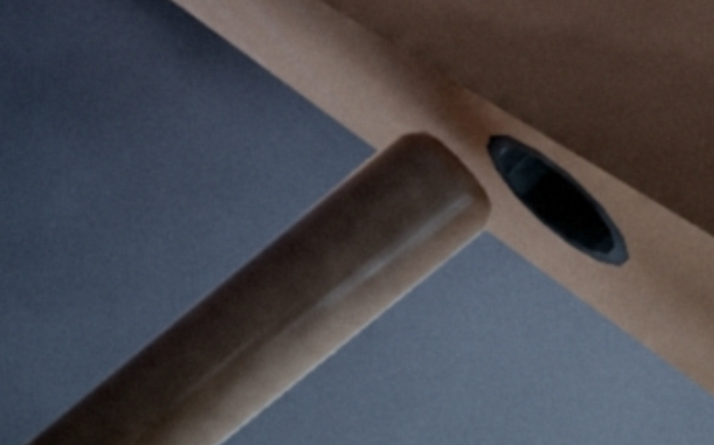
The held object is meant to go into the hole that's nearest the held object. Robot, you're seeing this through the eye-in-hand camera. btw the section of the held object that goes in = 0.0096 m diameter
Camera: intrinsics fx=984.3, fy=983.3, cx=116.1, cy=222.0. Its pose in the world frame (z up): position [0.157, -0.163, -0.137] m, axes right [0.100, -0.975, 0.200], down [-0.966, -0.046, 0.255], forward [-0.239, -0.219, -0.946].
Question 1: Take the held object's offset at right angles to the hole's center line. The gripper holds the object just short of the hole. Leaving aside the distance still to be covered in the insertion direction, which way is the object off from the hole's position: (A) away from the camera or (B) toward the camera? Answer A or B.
A
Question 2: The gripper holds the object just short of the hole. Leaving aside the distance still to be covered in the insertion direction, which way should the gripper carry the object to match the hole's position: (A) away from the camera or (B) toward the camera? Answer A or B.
B
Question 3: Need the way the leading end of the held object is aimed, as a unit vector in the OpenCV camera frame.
[0.76, -0.64, -0.07]
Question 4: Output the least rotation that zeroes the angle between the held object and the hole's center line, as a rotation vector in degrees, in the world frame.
[2, 3, 1]
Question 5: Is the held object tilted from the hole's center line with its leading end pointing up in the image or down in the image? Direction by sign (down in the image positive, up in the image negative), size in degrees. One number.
3
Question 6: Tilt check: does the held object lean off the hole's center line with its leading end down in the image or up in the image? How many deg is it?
3 degrees down
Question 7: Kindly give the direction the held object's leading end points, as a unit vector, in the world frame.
[0.71, -0.70, 0.06]
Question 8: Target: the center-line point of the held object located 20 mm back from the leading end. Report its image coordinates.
[249, 338]
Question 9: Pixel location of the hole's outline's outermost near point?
[575, 186]
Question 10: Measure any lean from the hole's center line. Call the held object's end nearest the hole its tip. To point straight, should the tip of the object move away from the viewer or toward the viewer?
away
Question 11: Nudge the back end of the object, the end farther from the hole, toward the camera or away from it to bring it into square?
Toward the camera
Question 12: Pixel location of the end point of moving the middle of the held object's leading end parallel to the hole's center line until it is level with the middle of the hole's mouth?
[486, 141]
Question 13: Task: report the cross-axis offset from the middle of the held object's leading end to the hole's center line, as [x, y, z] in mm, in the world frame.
[-3.3, -3.5, 4.4]
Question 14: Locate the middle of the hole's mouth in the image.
[554, 200]
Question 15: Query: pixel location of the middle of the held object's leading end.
[454, 170]
